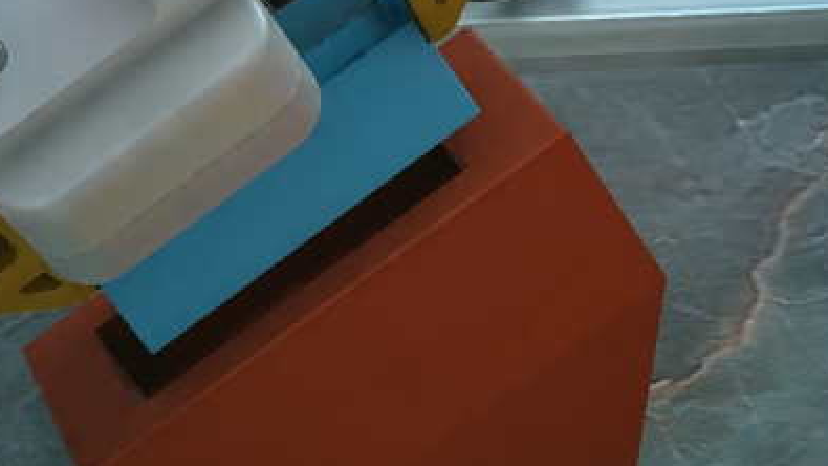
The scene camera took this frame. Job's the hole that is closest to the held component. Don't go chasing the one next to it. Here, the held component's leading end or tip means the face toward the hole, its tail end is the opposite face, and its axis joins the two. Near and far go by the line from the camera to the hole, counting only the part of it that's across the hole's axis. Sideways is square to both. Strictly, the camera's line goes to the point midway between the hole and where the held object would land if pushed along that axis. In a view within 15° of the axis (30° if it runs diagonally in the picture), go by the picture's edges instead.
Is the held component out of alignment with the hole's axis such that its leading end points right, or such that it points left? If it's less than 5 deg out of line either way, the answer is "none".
none
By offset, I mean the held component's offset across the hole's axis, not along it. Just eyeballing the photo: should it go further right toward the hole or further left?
It should go further left.
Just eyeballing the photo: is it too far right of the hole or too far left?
It's too far right.
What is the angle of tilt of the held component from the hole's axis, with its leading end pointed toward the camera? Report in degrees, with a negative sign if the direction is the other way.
4
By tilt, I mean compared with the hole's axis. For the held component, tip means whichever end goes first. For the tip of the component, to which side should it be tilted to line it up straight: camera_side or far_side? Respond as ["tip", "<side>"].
["tip", "far_side"]
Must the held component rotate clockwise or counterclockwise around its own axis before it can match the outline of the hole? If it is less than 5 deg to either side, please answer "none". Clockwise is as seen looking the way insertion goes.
none
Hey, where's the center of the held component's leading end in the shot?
[296, 204]
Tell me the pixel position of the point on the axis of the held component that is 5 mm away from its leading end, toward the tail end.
[278, 180]
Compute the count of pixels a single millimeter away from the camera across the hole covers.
2.7
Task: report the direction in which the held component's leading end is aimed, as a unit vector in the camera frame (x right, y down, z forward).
[0.54, 0.74, 0.40]
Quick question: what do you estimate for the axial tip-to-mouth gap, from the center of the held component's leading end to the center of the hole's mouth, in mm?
4.9 mm
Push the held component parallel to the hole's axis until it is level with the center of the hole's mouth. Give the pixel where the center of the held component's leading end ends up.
[312, 227]
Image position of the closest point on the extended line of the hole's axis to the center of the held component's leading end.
[260, 228]
